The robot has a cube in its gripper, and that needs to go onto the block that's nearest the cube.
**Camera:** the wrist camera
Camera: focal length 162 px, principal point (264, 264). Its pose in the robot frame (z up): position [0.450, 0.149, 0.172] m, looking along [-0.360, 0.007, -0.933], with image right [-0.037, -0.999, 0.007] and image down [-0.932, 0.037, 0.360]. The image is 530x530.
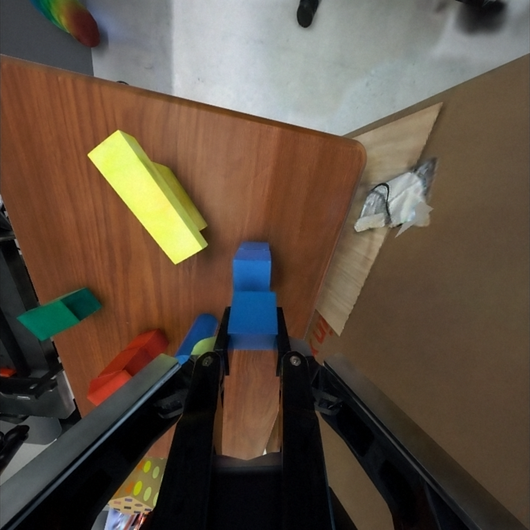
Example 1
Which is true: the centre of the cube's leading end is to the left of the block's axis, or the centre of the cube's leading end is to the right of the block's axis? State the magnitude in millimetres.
right, 3.0 mm
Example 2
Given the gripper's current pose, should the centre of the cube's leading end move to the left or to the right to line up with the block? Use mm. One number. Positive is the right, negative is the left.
-3.0
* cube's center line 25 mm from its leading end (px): (253, 336)
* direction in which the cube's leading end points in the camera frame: [-0.01, -0.72, 0.69]
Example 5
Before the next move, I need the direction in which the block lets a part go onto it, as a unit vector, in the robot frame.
[0.00, 0.00, -1.00]
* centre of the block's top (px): (251, 295)
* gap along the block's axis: 10.8 mm
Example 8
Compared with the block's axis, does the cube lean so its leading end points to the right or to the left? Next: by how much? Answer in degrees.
left, 3°
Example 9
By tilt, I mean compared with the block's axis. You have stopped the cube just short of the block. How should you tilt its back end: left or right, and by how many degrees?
Left, 3°
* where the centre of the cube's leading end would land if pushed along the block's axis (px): (255, 294)
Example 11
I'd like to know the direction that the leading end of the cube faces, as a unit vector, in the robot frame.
[0.43, -0.01, -0.90]
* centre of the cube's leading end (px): (254, 302)
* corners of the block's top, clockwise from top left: (232, 259), (271, 260), (267, 325), (234, 324)
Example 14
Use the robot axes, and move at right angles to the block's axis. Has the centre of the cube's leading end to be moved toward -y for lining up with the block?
no
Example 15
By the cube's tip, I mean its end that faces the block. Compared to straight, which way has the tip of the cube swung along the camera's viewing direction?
Toward the camera
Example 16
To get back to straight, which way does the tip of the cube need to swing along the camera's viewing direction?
Away from the camera
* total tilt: 25°
